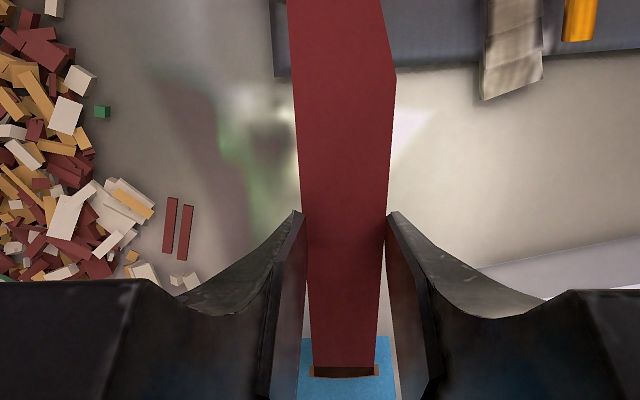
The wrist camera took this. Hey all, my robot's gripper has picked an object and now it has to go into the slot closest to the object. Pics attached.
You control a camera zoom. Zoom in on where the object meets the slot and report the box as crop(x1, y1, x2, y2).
crop(220, 170, 450, 400)
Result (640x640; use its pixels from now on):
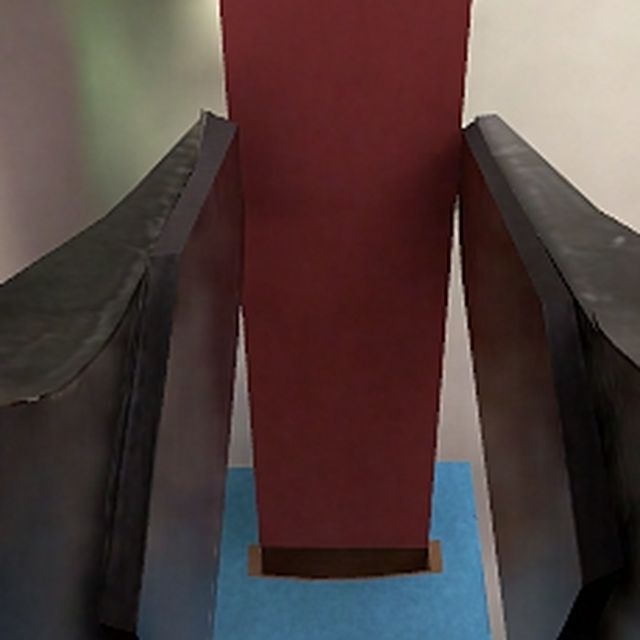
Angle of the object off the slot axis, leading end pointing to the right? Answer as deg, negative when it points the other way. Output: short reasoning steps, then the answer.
Leading end at (343,537)
50 mm back along its center line: (341,325)
If it were straight, that would be at (335,362)
The difference has a component of 7.9 px to the right
At about 7.32 px/mm, that's 7.9 / 7.32 = 1.1 mm
Its tail end leans asin(1.1 / 50) = 1° that way, so its leading end points to the left
Answer: -1
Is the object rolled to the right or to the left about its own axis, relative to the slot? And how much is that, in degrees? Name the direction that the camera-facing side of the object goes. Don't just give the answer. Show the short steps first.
Across its leading end, its midline runs from (260,536) to (427,537)
Matched to the slot, that would run from (260,538) to (427,536)
So it's rolled about 1° to the left
Answer: 1° left
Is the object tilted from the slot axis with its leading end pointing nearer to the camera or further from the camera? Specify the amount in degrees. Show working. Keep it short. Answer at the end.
If it were straight, the object would be seen about 26° from end-on
It's seen about 33° from end-on
Its tail end leans 33 - 26 = 7° further from the camera, so its leading end points nearer to the camera
Answer: 7° nearer
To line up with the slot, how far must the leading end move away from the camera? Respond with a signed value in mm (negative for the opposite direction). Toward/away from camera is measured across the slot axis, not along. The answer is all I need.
2.1
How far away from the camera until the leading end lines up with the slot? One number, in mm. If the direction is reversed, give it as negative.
2.1
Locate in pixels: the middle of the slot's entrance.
(344,561)
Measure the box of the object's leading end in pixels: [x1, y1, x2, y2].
[259, 525, 428, 548]
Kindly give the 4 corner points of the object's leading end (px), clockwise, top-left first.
(260,525), (427,526), (428,548), (259,547)
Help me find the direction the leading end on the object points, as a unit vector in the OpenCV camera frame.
[0.04, 0.81, 0.59]
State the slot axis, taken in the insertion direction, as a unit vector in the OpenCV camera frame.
[0.06, 0.73, 0.68]
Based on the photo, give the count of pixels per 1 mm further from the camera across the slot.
5.7
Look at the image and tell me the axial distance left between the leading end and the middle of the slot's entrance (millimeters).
13.0
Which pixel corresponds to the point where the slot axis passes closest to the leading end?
(343,525)
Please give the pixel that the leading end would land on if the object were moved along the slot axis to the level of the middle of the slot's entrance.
(345,572)
